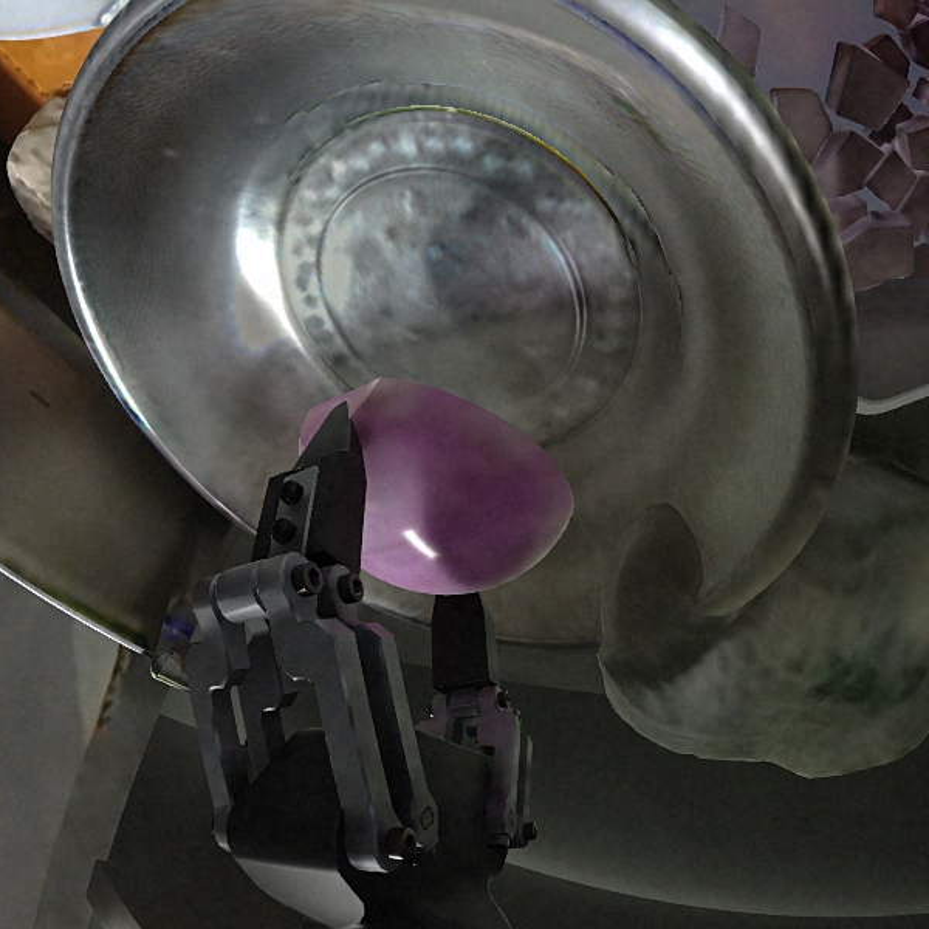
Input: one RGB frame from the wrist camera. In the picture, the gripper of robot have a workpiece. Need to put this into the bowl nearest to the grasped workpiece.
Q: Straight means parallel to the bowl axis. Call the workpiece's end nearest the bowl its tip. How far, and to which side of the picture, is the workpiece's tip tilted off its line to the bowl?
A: 5.7° to the right

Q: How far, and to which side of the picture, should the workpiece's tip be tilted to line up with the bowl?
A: 5.7° to the left

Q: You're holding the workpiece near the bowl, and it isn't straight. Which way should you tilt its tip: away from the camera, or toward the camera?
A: away

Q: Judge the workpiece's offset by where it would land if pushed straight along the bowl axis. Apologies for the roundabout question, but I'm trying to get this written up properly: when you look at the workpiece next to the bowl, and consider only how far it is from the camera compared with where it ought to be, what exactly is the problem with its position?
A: It's too close to the camera

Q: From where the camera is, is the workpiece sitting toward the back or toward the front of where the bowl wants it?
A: front

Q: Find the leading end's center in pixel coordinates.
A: [433, 471]

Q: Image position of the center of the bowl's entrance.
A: [352, 384]

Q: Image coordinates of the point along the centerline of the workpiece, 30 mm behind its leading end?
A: [392, 549]

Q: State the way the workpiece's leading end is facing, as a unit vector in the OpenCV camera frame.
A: [0.42, -0.82, 0.39]

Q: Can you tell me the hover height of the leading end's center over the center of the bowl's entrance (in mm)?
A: 31 mm

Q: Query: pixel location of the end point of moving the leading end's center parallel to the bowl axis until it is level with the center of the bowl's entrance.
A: [459, 403]

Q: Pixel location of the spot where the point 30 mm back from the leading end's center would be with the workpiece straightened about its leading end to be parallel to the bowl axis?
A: [403, 551]

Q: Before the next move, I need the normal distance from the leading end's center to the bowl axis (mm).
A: 43 mm
